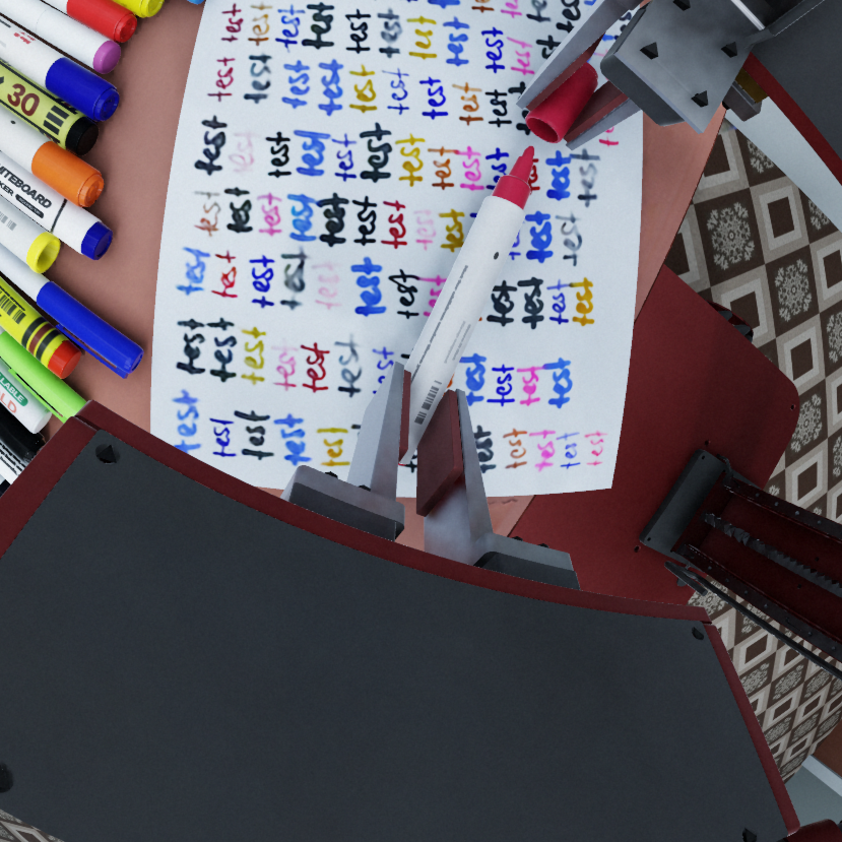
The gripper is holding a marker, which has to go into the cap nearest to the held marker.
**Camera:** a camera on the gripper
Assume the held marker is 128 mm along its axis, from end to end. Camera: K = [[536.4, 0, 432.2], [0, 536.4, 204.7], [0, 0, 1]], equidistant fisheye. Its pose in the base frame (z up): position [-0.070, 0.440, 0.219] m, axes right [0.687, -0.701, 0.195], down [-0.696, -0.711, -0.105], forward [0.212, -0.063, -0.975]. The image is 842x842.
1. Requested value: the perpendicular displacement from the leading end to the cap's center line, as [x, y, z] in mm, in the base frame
[-0.2, 1.1, 4.7]
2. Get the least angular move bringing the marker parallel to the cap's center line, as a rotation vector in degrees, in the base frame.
[0, -3, -10]
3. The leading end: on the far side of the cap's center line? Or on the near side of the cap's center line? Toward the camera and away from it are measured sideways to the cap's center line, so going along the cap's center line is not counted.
far side
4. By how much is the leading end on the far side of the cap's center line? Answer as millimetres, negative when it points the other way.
5
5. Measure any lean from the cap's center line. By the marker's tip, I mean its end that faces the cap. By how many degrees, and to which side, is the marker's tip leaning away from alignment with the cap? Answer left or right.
10.5 degrees, left
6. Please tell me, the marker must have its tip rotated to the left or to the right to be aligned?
To the right.
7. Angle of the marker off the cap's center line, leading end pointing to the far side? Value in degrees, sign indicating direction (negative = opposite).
1.0
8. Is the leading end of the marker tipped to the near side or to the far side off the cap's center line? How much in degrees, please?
1.0° to the far side
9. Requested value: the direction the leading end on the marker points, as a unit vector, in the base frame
[0.95, 0.31, -0.04]
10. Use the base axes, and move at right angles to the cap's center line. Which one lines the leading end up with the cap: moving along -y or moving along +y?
+y
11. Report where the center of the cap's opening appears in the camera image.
(542, 130)
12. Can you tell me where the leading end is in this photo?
(532, 145)
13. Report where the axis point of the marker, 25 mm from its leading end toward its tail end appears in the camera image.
(507, 201)
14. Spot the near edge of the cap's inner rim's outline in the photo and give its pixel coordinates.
(546, 123)
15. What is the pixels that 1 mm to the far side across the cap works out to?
1.1
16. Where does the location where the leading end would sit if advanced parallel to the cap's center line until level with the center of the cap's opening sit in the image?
(540, 134)
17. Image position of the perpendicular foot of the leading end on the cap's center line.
(534, 141)
